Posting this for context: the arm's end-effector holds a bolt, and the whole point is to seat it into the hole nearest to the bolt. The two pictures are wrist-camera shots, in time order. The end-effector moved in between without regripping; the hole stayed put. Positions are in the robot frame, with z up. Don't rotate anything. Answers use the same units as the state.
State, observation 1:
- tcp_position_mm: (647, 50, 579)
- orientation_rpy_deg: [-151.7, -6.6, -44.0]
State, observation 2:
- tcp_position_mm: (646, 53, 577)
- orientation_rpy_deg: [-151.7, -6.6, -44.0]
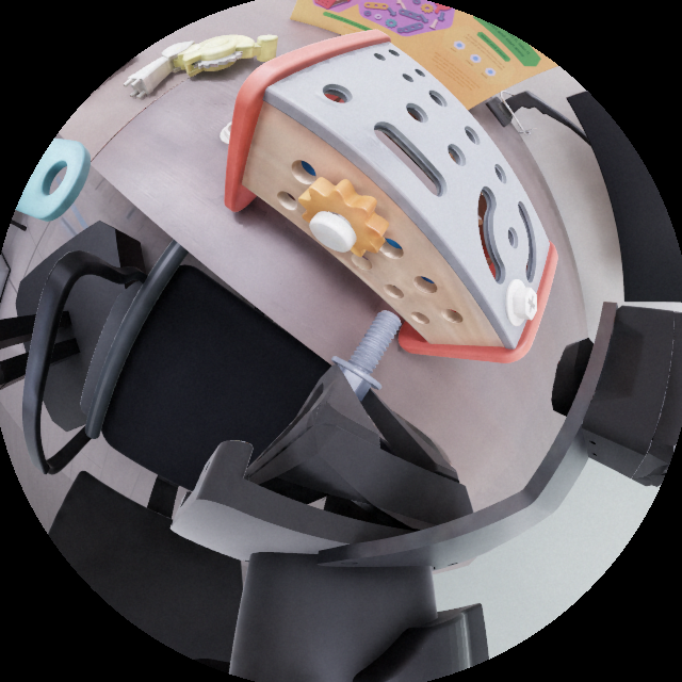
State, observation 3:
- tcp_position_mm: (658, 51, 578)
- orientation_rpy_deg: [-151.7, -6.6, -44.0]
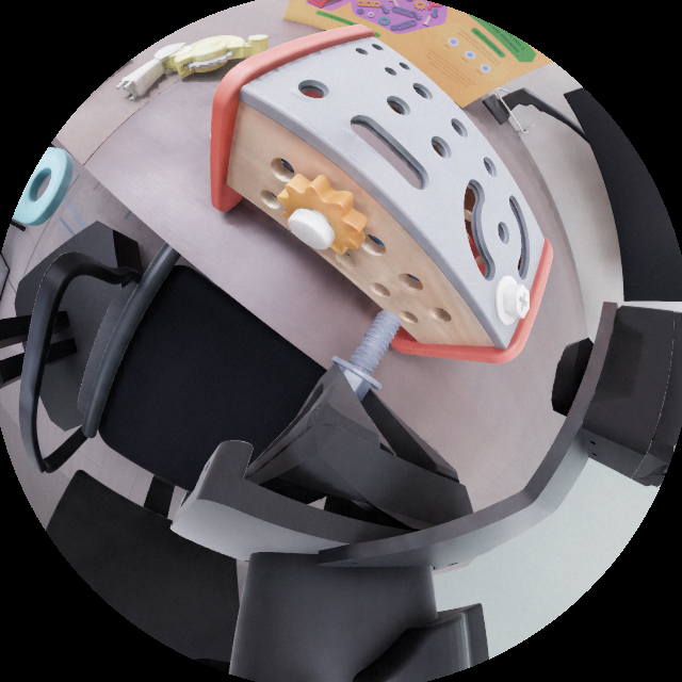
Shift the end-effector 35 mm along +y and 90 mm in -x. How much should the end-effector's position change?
(-90, 35, 0)

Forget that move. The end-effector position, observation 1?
(647, 50, 579)
